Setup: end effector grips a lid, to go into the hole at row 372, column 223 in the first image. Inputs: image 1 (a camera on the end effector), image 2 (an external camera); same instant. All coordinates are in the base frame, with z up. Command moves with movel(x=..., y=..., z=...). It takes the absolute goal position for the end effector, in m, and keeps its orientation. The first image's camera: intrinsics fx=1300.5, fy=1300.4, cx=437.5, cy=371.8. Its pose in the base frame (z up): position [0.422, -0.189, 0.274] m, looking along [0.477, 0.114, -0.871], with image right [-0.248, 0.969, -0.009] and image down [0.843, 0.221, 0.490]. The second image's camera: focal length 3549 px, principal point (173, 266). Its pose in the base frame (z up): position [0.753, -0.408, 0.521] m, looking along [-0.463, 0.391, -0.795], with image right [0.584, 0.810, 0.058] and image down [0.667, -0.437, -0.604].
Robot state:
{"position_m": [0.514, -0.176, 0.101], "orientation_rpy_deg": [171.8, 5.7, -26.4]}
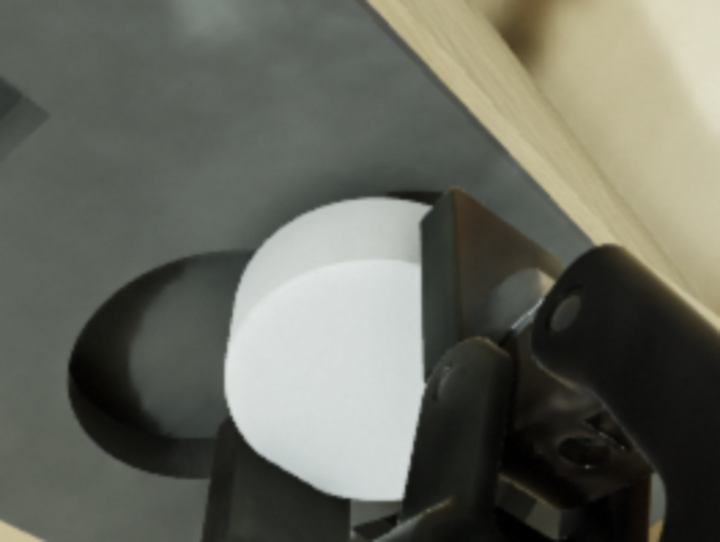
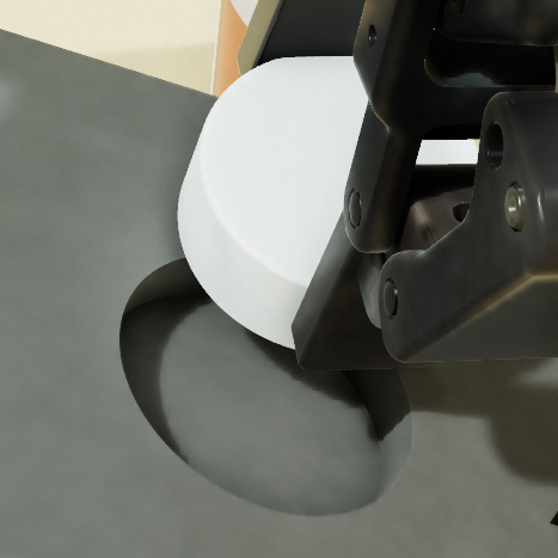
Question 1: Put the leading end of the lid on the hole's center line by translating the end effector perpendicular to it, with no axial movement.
movel(x=0.532, y=-0.195, z=0.105)
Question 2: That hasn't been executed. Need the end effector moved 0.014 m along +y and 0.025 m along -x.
movel(x=0.489, y=-0.162, z=0.101)
